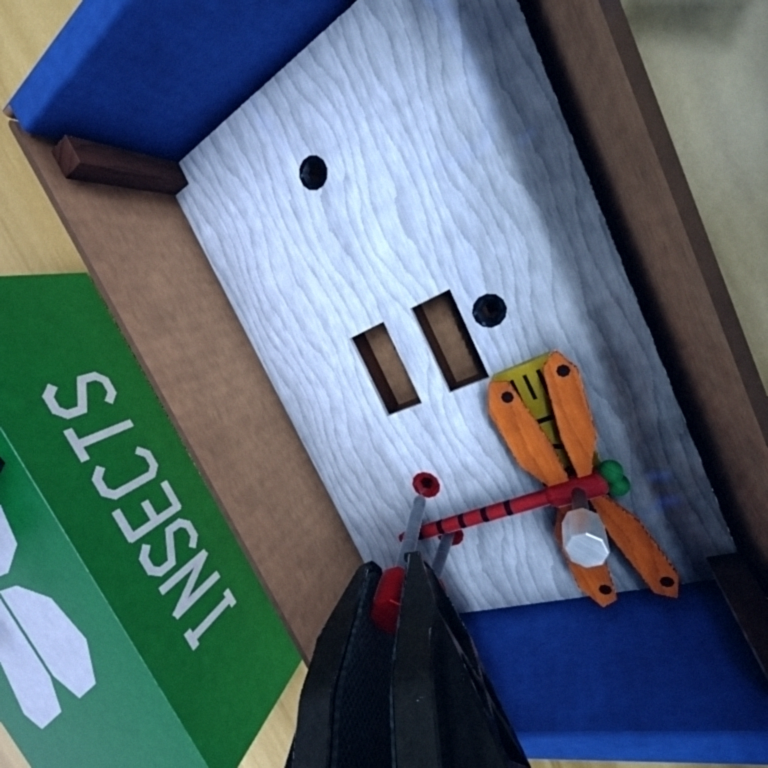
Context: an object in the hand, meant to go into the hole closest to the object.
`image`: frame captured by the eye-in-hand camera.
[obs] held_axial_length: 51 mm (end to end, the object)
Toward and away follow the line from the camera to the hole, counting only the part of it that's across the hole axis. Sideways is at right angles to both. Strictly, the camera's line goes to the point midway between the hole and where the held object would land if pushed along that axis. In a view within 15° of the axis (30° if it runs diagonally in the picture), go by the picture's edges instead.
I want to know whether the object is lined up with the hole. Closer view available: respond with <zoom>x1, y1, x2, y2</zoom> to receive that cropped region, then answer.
<zoom>380, 430, 500, 550</zoom>
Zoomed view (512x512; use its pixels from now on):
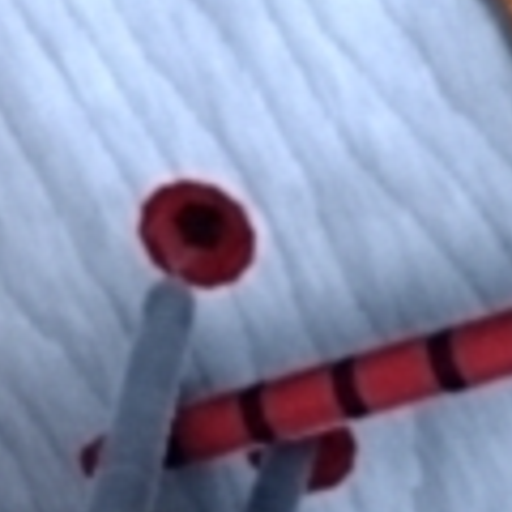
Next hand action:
Tilt the object's tail end 7 degrees left and 5 degrees farther from the camera, pivoting on its leading end. Move the object 2.8 mm farther from the camera. Then guide it straight in.
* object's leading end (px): x=174, y=284
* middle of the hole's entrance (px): x=196, y=234
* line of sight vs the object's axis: 31 degrees
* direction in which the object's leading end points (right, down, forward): [0.21, -0.26, 0.94]
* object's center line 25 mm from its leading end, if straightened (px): x=72, y=484
